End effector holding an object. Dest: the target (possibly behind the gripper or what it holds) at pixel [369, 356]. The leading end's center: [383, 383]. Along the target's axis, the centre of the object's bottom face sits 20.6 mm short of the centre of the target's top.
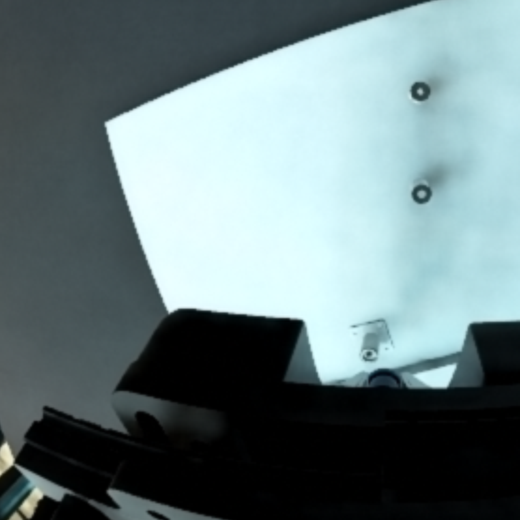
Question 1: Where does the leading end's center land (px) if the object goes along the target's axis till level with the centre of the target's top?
[385, 357]
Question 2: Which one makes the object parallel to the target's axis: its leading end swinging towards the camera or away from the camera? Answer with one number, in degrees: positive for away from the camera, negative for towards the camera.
-7
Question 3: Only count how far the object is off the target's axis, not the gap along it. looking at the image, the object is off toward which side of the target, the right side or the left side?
the right side
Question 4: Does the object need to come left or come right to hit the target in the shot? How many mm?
Left, 7.3 mm
